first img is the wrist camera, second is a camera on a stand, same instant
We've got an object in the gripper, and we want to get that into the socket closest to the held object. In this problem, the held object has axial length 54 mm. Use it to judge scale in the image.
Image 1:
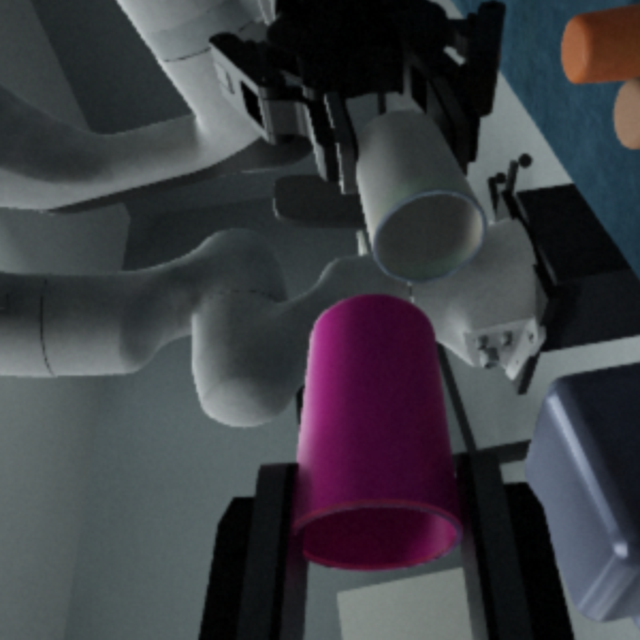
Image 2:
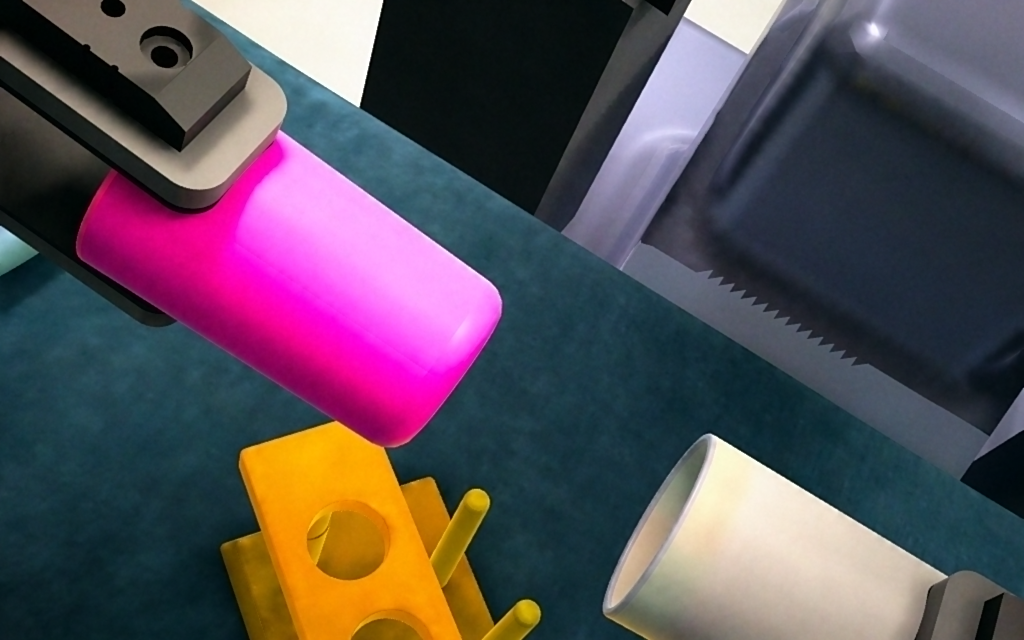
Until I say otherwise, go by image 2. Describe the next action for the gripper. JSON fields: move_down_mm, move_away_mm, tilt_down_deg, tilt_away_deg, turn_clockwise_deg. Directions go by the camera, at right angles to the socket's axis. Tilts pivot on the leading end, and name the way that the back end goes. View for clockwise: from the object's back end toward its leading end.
{"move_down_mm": 2.9, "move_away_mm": 26.5, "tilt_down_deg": 5, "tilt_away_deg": 7, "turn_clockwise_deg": 0}
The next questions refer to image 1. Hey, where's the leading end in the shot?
[372, 328]
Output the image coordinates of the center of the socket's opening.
[430, 240]
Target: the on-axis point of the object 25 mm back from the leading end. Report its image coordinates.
[375, 415]
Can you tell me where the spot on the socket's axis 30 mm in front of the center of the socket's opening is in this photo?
[456, 309]
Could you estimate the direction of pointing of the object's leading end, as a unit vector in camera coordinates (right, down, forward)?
[-0.04, -0.77, 0.64]
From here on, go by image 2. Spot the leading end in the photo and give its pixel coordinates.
[455, 378]
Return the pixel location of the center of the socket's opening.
[656, 522]
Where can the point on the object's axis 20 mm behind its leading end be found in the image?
[346, 299]
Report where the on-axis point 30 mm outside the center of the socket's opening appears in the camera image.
[507, 431]
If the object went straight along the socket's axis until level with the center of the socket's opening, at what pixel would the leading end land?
[689, 521]
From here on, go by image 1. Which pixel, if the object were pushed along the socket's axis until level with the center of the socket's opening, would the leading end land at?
[348, 225]
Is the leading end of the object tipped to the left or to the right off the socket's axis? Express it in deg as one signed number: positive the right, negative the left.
+9
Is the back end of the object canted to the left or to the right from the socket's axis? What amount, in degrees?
9° left
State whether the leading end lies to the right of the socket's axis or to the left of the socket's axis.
left
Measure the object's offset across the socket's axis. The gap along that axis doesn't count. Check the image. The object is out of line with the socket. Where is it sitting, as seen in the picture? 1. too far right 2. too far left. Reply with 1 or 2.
2
